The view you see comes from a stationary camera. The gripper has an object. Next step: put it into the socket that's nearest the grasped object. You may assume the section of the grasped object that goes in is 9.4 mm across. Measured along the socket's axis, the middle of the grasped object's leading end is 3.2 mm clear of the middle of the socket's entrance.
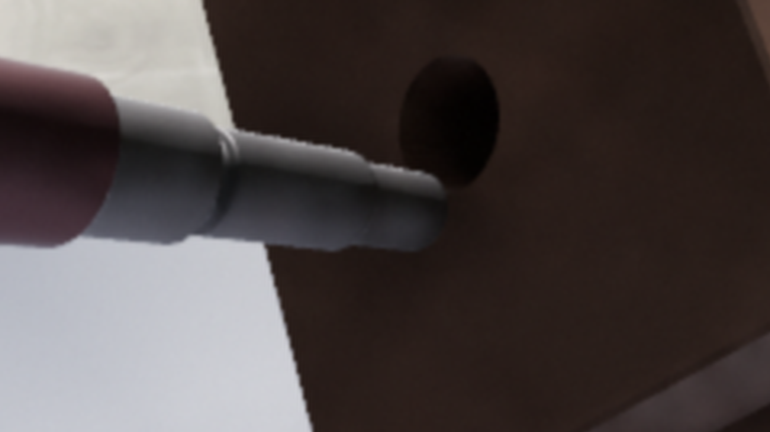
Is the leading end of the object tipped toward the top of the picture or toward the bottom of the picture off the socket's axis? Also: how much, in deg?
Down, 4.6°

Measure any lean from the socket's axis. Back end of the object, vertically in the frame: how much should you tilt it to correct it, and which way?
4.6°, down

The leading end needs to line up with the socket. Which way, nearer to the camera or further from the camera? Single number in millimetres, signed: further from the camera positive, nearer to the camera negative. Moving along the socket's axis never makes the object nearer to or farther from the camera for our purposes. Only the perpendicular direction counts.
2

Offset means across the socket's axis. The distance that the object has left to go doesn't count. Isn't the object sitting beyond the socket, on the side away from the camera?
No

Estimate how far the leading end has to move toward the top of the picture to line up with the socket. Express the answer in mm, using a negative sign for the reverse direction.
9

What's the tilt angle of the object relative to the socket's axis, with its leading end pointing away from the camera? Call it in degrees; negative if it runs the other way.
0.1

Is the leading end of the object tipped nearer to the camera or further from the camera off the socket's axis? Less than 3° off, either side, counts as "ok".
ok
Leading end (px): (425, 213)
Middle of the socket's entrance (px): (447, 123)
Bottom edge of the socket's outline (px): (440, 193)
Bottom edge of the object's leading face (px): (418, 252)
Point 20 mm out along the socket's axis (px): (263, 100)
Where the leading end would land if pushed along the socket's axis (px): (451, 214)
